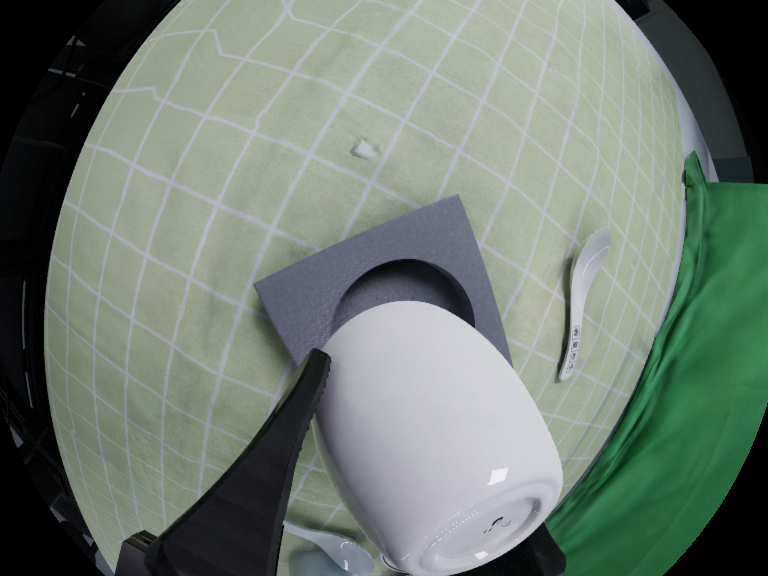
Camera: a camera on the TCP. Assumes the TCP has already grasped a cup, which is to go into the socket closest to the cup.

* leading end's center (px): (401, 388)
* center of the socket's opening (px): (408, 337)
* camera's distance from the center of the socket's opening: 13.9 cm
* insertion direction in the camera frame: [-0.18, -0.15, 0.97]
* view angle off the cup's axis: 33.2°
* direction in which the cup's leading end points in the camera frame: [-0.21, -0.14, 0.97]
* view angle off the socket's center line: 24.2°
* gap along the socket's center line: 26 mm
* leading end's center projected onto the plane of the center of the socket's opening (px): (389, 364)
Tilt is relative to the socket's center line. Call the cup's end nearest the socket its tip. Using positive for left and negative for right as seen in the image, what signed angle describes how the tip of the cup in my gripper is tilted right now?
2.0°
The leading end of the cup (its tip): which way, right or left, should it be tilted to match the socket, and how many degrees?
Right, 2.0°
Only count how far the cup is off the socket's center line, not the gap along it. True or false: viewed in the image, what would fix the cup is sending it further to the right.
True
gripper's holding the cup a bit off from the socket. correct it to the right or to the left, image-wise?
to the right
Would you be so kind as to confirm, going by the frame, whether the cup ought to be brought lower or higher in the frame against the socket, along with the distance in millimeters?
Higher, 14 mm
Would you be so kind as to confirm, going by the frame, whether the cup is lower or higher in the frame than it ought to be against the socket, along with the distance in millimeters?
Lower, 14 mm
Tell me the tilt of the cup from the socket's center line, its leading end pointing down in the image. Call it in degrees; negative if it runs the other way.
0.2
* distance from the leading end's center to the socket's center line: 17 mm
